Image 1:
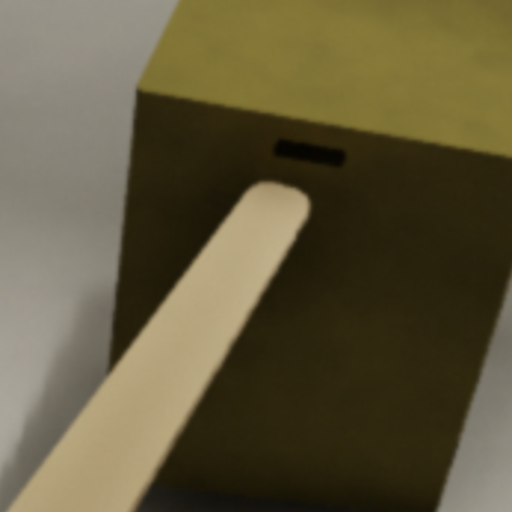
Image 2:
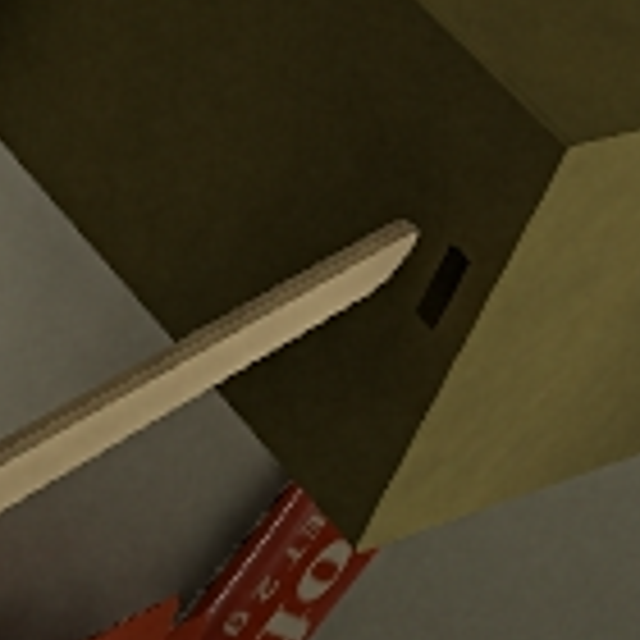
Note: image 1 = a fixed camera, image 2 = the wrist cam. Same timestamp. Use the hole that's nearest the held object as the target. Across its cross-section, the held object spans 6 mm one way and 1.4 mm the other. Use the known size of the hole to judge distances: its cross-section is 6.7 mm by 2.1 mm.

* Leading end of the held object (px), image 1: (285, 192)
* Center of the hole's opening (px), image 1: (309, 153)
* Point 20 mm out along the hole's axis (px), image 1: (268, 312)
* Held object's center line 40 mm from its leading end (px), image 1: (107, 460)
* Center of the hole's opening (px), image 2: (442, 287)
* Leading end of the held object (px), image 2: (400, 246)
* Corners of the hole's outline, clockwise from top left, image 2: (452, 241), (471, 260), (432, 333), (414, 313)
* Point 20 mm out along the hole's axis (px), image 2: (243, 341)
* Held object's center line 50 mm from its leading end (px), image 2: (32, 457)
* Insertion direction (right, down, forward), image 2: [0.65, 0.01, 0.76]
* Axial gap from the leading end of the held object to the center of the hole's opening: 2.2 mm
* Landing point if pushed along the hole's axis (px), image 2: (421, 241)
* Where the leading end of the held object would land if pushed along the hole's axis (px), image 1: (289, 177)

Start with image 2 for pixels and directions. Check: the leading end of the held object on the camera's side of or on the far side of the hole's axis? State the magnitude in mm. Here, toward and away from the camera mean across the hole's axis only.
Far side, 1.0 mm

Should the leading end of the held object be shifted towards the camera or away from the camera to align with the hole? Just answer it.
Towards

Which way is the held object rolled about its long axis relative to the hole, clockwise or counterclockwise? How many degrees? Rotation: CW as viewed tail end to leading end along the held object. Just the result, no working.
Clockwise, 4 degrees

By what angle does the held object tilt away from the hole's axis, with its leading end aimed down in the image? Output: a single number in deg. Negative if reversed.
-7

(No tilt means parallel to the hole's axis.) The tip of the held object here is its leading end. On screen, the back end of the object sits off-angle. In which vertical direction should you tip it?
Up

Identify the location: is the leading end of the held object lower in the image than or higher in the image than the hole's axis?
Higher

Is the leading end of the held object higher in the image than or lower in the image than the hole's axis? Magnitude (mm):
Higher, 3.4 mm

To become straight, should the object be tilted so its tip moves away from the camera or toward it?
It should be tilted so its tip moves toward the camera.

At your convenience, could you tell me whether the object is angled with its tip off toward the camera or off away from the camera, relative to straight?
Away

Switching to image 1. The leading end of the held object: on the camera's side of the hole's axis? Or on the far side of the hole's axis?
Far side

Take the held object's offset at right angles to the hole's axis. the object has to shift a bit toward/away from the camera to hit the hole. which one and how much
toward, 3.4 mm
